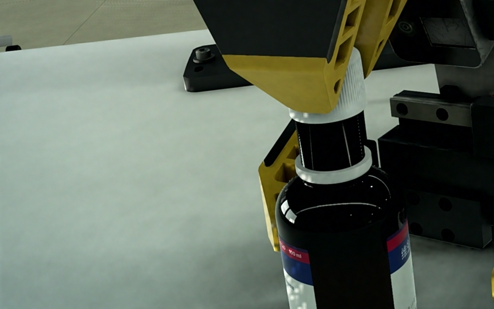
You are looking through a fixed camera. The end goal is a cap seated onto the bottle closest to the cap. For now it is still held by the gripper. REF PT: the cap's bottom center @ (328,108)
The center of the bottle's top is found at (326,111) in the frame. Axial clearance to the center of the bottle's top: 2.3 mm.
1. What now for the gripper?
Move the cap 1 mm to the left and 3 mm away from the viewer. Then guide it straight on.
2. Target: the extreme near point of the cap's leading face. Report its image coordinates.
(330,122)
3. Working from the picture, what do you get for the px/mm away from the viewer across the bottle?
1.0
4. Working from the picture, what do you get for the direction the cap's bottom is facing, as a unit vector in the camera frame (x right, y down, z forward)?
[0.17, 0.91, 0.38]
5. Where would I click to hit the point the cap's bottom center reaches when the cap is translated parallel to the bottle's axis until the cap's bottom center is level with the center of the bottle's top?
(329,114)
